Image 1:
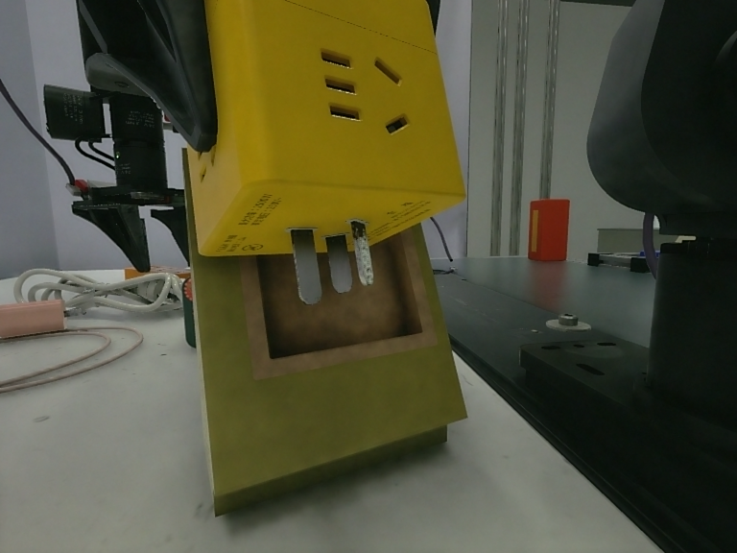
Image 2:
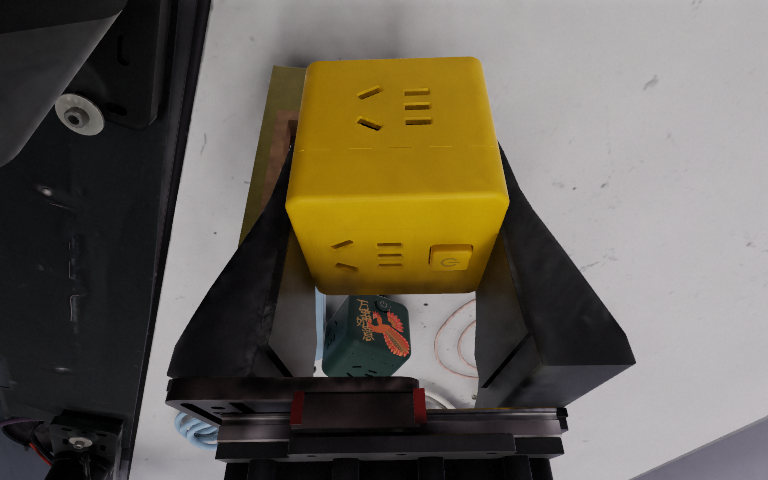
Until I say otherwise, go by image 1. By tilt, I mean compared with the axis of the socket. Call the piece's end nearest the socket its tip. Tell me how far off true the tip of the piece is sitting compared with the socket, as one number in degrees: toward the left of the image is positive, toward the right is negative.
8.7°
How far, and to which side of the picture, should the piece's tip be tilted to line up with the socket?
8.7° to the right
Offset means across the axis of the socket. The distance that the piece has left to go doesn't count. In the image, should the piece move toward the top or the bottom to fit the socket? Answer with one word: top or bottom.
bottom
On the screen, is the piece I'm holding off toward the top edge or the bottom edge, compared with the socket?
top
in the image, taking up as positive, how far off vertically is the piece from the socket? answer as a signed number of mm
+27.8 mm
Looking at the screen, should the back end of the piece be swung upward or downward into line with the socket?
upward
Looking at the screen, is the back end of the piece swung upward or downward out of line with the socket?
downward
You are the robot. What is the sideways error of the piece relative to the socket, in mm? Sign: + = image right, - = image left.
-28.4 mm
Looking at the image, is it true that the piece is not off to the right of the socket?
Yes
